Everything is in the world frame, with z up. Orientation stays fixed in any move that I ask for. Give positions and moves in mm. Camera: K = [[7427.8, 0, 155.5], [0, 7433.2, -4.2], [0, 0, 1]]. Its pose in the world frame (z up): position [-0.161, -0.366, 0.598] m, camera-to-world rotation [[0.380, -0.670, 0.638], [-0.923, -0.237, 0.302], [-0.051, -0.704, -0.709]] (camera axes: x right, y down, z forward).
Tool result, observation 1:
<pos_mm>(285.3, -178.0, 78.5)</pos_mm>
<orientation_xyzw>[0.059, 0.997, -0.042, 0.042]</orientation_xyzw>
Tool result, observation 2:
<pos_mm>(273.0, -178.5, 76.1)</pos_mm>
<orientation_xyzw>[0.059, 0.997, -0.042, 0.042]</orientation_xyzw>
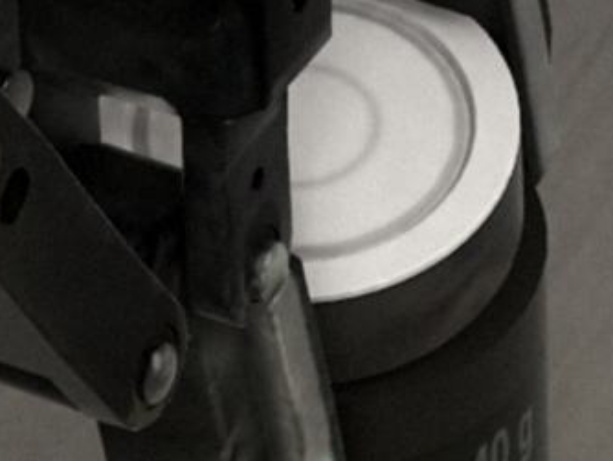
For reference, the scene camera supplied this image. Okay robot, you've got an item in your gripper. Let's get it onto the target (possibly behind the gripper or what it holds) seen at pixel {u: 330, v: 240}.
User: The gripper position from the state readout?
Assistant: (273.0, -178.5, 76.1)
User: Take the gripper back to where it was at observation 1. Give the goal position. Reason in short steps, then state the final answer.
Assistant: Now at (273.0, -178.5, 76.1)
Move by (12.3, 0.5, 2.4)
x: 273.0 + 12.3 = 285.3
y: -178.5 + 0.5 = -178.0
z: 76.1 + 2.4 = 78.5
Final answer: (285.3, -178.0, 78.5)
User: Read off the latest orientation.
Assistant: [0.059, 0.997, -0.042, 0.042]
